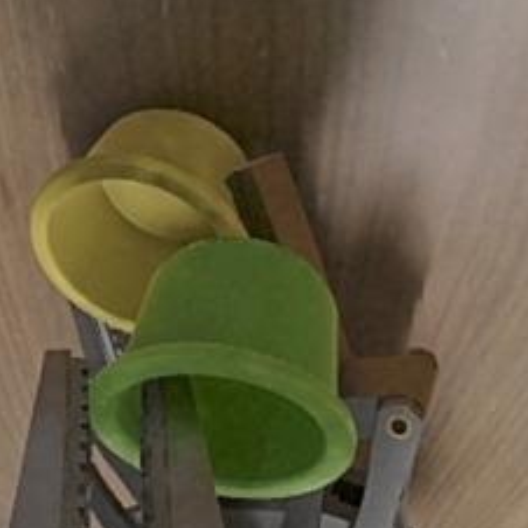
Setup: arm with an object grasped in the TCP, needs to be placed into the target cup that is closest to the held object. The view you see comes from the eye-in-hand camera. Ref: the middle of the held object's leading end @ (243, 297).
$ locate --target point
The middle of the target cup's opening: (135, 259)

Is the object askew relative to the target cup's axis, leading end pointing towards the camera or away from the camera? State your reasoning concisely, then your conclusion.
Leading end at (243, 297)
30 mm back along its center line: (221, 420)
If it were straight, that would be at (209, 411)
The difference has a component of 4.2 px away from the camera
At about 3.06 px/mm, that's 4.2 / 3.06 = 1.4 mm
Its back end leans asin(1.4 / 30) = 3° that way, so its leading end points towards the camera
=> Towards
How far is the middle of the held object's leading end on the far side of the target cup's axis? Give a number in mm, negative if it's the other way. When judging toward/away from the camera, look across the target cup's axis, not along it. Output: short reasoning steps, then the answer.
Leading end at (243, 297), target cup at (135, 259)
Gap along the axis ≈ 9.2 mm
Pushed straight in, it lands at (252, 268)
Its miss has a component of 33.6 px towards the camera
Scale that way ≈ 3.13 px/mm
Offset = 33.6 / 3.13 = 10.7 mm
=> -10.7
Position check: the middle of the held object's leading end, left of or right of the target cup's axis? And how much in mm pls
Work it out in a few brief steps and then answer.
Leading end at (243, 297), target cup at (135, 259)
Gap along the axis ≈ 9.2 mm
Pushed straight in, it lands at (252, 268)
Its miss has a component of 112.7 px right
Scale that way ≈ 4.45 px/mm
Offset = 112.7 / 4.45 = 25.3 mm
=> Right, 25.3 mm
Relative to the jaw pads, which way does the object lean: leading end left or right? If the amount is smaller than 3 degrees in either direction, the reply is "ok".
Right
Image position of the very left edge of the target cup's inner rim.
(45, 227)
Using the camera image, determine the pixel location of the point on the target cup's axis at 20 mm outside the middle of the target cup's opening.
(107, 321)
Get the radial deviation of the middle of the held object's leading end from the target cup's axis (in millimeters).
27.5 mm
